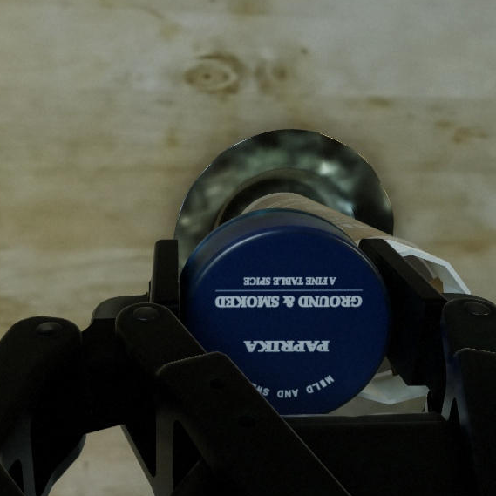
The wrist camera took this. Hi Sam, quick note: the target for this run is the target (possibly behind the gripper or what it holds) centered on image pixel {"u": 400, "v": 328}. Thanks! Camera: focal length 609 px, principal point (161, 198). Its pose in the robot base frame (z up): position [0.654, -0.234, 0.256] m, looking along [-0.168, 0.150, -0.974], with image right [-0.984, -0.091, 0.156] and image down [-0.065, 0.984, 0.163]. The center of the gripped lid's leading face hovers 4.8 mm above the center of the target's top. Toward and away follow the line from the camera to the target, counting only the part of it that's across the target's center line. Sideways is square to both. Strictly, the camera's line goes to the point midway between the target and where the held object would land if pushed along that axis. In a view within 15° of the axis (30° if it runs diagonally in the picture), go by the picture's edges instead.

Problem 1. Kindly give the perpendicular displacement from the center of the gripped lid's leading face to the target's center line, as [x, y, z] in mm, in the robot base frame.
[-40.1, 7.5, 0.0]
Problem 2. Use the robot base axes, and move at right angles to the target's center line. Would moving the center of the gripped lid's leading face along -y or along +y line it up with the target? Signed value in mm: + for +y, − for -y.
7.5
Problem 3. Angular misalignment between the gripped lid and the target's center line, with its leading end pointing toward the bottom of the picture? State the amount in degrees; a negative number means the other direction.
-8
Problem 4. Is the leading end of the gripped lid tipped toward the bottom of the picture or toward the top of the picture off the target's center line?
Up
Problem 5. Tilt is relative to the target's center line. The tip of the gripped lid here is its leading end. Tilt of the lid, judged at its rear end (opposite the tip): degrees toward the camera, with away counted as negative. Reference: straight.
4°
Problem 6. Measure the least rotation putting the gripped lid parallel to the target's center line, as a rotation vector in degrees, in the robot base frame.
[4, -8, 0]
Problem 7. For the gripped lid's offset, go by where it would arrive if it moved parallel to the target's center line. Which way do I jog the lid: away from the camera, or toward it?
away
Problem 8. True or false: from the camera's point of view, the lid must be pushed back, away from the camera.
True
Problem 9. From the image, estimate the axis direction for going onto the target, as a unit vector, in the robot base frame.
[0.00, 0.00, -1.00]
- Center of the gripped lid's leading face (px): (274, 303)
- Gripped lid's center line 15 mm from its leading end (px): (286, 328)
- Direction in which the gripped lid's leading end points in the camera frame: [-0.01, -0.22, 0.97]
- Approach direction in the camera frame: [-0.16, -0.16, 0.97]
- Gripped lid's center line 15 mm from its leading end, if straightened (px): (295, 324)
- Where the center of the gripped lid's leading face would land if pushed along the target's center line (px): (268, 297)
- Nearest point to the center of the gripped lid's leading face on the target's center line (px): (410, 335)
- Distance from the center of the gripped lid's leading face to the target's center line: 40.8 mm
